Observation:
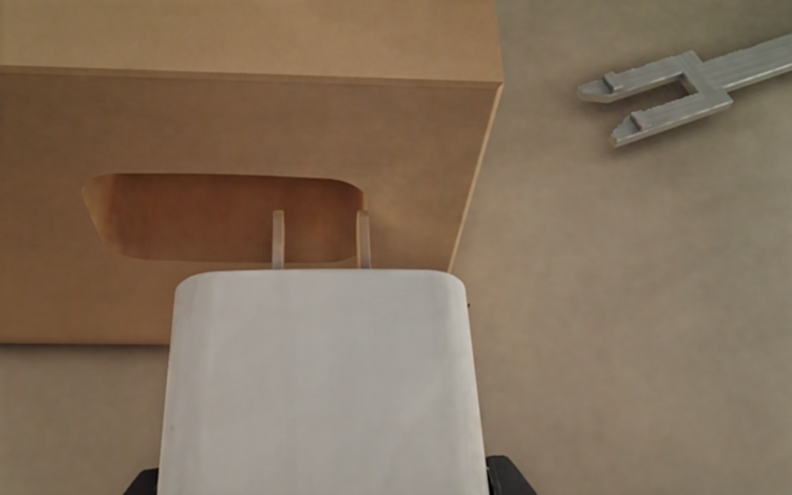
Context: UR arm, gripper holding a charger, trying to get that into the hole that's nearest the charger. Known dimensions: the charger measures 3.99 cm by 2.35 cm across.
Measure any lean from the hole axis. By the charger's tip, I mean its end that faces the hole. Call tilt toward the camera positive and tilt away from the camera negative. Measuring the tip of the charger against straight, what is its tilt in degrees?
-2°
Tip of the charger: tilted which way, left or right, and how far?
2° to the left
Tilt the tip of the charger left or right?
Right
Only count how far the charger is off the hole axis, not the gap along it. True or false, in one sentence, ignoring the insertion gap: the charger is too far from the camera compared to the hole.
False, it is not too far from the camera.
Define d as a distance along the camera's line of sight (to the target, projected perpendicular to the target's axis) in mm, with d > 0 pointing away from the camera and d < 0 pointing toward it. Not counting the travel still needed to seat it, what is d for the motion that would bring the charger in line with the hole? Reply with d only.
5.6
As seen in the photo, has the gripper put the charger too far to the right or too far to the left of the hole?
It has put it too far to the right.
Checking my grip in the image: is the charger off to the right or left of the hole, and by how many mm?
Right, 13.8 mm
